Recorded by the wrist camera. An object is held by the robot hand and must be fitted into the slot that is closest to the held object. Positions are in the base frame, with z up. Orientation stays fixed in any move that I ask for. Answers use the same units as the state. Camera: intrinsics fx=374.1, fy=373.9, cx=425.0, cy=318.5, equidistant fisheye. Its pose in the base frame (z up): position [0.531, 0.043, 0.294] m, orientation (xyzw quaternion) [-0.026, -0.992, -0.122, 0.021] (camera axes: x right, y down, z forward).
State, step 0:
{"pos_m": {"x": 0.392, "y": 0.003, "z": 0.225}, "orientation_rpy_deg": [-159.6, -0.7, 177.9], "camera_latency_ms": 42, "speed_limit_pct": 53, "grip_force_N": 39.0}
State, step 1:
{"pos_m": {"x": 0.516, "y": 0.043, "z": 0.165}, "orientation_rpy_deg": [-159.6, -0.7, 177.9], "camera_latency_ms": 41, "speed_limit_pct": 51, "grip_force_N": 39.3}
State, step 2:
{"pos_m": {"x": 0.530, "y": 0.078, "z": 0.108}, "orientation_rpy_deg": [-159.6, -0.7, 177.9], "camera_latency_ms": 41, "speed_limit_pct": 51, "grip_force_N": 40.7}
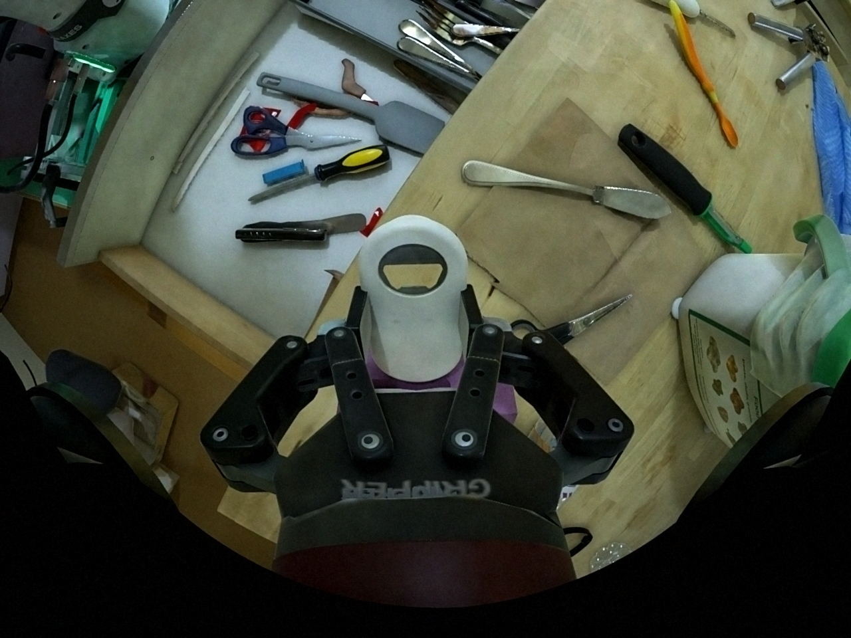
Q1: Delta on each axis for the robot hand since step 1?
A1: {"x": 0.014, "y": 0.035, "z": -0.057}
